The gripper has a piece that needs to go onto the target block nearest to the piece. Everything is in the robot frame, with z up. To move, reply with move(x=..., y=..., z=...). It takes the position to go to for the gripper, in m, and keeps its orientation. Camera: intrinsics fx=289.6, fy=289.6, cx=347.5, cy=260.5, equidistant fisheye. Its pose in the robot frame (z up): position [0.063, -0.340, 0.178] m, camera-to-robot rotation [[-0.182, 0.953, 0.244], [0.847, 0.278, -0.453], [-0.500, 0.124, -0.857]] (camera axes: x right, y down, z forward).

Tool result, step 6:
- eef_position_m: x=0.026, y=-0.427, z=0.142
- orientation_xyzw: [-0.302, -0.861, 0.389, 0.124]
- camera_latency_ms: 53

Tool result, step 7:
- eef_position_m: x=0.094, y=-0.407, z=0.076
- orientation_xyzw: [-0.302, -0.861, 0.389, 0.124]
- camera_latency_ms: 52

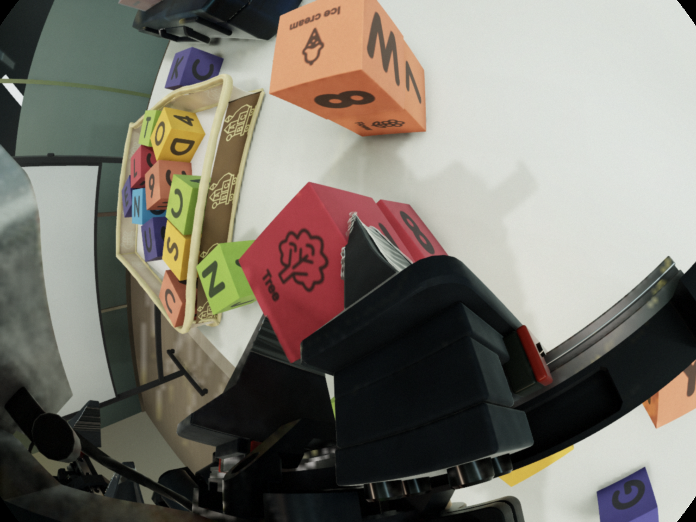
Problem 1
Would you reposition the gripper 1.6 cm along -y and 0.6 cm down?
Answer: move(x=0.094, y=-0.423, z=0.070)
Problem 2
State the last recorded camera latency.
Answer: 52 ms
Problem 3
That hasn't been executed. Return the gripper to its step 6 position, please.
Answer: move(x=0.026, y=-0.427, z=0.142)
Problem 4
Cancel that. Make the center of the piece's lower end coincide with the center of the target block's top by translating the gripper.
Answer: move(x=0.094, y=-0.407, z=0.062)
